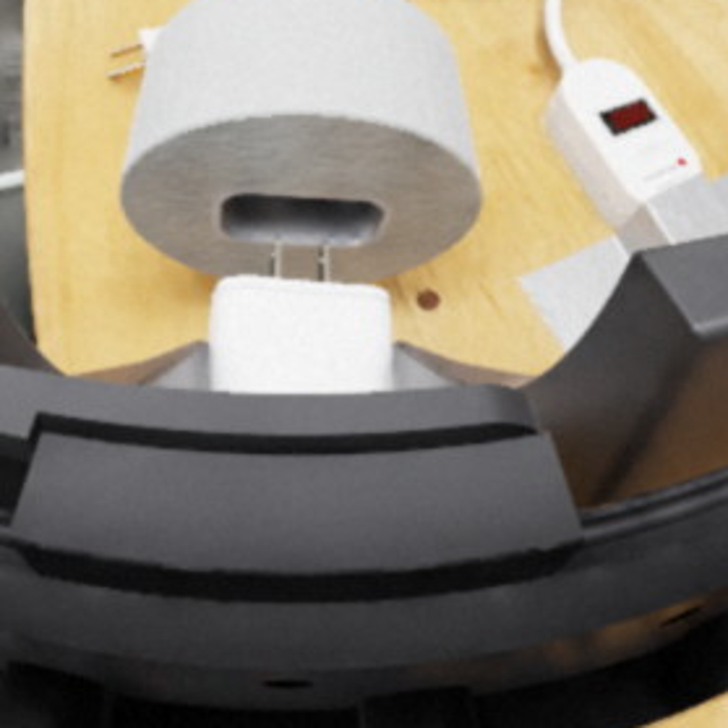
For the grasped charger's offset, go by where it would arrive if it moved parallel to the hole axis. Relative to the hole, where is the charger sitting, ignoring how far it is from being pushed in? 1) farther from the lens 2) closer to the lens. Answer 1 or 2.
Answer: 2
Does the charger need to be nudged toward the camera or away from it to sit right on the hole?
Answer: Away from it
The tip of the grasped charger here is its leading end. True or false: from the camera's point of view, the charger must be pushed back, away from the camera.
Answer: True
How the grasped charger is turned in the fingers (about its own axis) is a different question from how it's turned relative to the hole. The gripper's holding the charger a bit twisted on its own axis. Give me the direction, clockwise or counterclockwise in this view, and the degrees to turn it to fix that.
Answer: Counterclockwise, 13.5°
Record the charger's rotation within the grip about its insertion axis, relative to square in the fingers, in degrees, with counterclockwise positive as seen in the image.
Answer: -13.5°
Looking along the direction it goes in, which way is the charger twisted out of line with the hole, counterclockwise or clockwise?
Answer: It's twisted 7.5° clockwise out of line.
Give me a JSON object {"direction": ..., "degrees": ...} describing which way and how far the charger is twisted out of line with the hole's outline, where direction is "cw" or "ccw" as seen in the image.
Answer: {"direction": "cw", "degrees": 7.5}
